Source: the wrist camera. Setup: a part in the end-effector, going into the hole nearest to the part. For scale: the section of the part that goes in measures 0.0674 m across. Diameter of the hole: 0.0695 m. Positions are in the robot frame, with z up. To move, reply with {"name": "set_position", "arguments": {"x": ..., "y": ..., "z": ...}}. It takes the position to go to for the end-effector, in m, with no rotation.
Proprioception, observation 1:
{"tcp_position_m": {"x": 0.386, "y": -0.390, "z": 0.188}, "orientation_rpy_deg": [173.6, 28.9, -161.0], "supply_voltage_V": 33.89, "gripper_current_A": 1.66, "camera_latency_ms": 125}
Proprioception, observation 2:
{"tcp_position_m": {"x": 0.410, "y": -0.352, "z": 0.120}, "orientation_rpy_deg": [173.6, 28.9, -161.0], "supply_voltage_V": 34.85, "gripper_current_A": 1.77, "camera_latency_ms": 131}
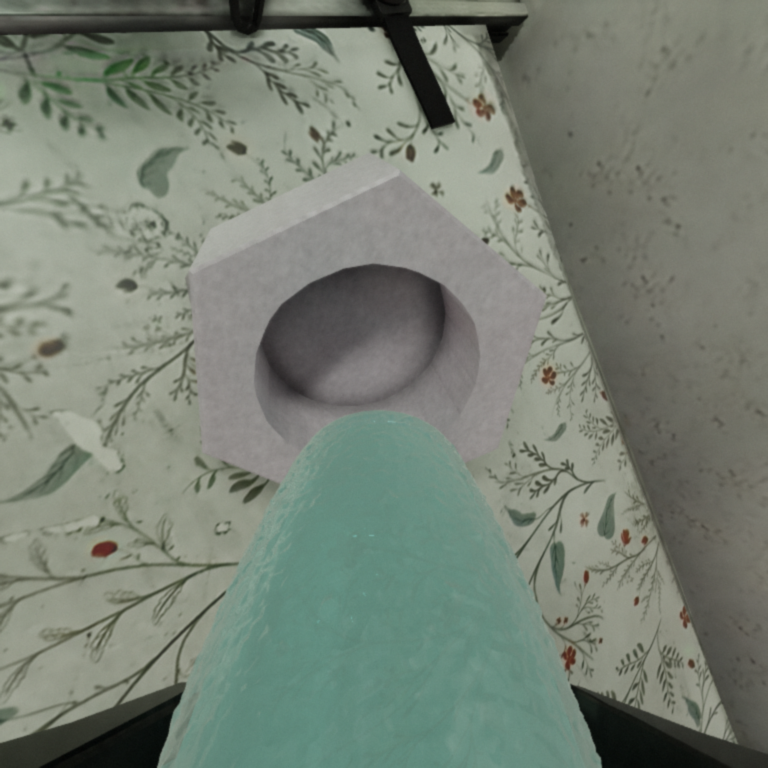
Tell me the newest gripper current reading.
1.77 A
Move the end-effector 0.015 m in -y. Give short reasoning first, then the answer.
Now at {"x": 0.410, "y": -0.352, "z": 0.120}
Move by {"x": 0.000, "y": -0.015, "z": 0.000}
x: 0.410 + 0.000 = 0.410
y: -0.352 - 0.015 = -0.367
z: 0.120 + 0.000 = 0.120
Answer: {"name": "set_position", "arguments": {"x": 0.410, "y": -0.367, "z": 0.120}}
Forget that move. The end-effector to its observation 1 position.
{"name": "set_position", "arguments": {"x": 0.386, "y": -0.390, "z": 0.188}}
